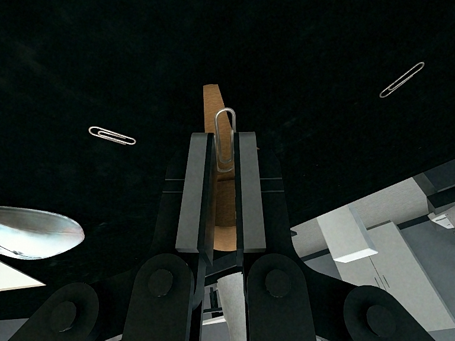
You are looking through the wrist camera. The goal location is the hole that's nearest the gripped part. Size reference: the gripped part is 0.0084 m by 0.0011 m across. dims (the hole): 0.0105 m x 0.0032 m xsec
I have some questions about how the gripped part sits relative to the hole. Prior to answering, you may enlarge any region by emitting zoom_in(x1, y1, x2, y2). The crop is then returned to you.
zoom_in(170, 90, 290, 210)
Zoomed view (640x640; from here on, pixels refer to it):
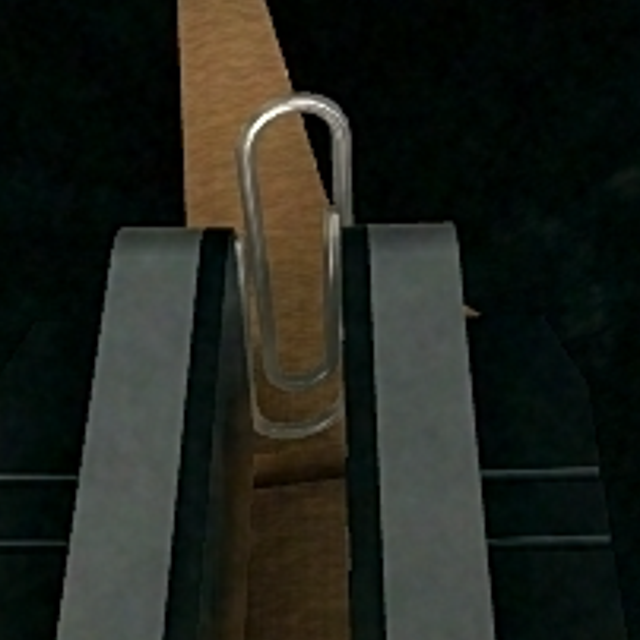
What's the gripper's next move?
Tilt the gripped part's rear end 5° nearer to the camera, pivoting on its leading end. Twist it 7° clockwise, as seen from its rear end. Shift the gripped part 2.8 mm further from the camera. Then slide it straight in.
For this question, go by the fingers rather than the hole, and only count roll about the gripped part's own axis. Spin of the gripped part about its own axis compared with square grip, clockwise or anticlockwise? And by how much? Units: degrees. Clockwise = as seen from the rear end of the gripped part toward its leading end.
anticlockwise, 16°
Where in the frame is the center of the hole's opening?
(302,466)
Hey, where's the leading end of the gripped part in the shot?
(302,434)
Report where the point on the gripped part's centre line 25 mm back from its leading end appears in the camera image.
(285,157)
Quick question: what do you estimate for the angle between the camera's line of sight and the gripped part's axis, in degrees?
40°
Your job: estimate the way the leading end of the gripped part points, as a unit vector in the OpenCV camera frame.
[0.03, 0.64, 0.76]
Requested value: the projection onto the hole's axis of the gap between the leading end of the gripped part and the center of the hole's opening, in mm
8.5 mm
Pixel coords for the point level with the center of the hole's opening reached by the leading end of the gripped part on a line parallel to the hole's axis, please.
(303,495)
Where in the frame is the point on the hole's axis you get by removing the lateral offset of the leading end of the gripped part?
(300,403)
